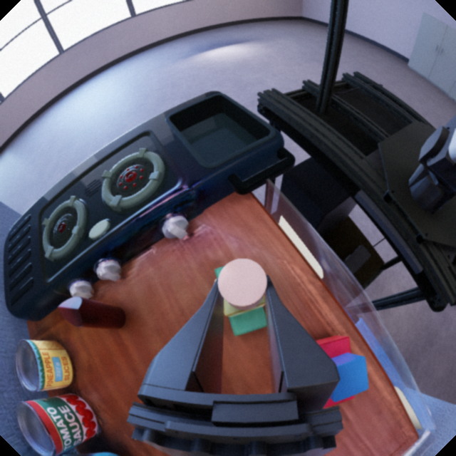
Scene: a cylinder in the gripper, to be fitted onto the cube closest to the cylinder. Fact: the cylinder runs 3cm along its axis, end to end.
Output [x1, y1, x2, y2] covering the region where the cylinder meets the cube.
[180, 230, 290, 340]
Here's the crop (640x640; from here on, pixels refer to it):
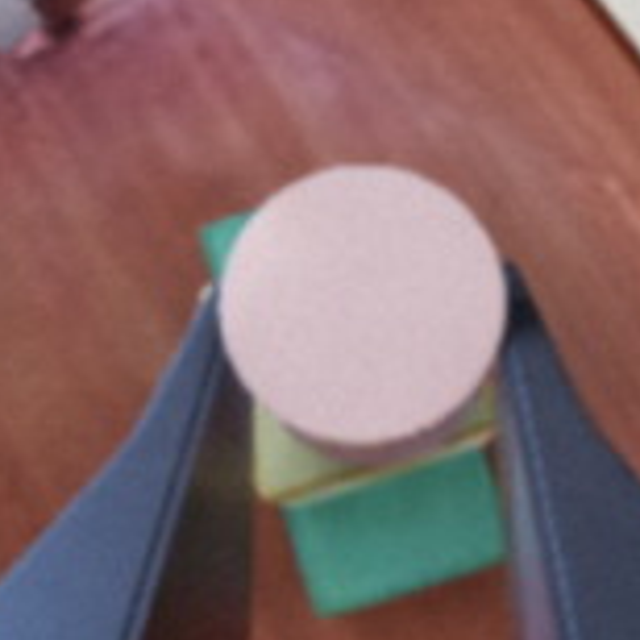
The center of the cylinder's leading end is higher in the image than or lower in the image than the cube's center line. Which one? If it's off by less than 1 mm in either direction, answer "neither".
neither
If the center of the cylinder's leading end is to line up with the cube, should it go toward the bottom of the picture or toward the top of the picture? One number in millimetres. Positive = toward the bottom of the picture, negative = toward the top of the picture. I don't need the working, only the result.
0
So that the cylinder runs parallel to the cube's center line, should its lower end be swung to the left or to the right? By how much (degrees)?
0.0 degrees
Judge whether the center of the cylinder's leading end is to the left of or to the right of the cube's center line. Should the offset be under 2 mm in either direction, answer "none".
right
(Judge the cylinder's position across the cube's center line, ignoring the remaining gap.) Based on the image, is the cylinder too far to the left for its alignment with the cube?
No
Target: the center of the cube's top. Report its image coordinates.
(346, 357)
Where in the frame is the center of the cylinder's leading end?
(372, 351)
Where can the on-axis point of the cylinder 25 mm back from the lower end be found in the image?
(364, 310)
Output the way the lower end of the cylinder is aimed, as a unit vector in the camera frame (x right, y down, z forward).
[0.11, 0.45, 0.89]
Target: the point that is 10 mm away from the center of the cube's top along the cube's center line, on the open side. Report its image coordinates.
(341, 345)
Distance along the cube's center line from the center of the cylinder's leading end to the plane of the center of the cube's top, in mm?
Hard to tell from nearly end-on: probably 0 to 14 mm. A look from the side would settle it.
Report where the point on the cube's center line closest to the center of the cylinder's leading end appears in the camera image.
(346, 356)
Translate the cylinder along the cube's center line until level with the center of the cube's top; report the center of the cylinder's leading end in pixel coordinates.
(372, 352)
